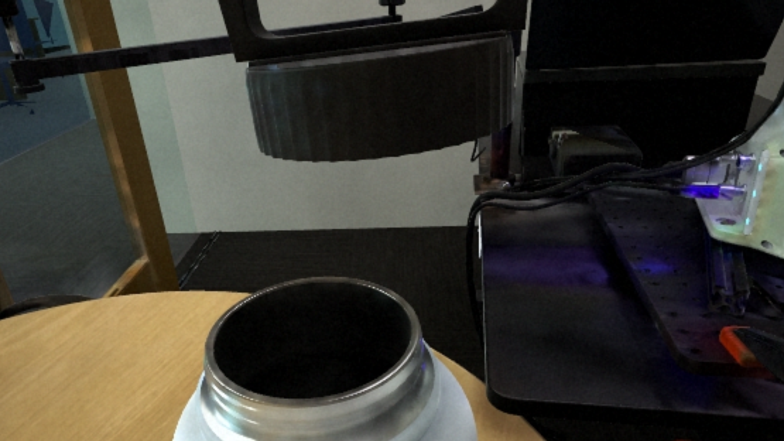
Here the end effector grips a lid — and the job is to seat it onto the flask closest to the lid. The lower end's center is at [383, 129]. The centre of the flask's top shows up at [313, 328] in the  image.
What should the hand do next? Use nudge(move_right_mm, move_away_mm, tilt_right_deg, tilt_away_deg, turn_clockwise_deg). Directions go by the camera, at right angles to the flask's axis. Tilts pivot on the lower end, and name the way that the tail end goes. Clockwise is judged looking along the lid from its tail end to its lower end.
nudge(-22.8, -25.7, 3, -4, 0)
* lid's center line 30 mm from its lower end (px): [370, 10]
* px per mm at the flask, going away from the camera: 2.2
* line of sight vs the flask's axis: 55.1°
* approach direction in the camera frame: [0.06, 0.89, 0.46]
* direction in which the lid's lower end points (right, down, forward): [0.12, 0.91, 0.39]
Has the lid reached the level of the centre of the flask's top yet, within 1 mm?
no
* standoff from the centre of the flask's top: 46 mm
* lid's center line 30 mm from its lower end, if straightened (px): [378, 9]
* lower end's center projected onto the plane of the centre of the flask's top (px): [388, 275]
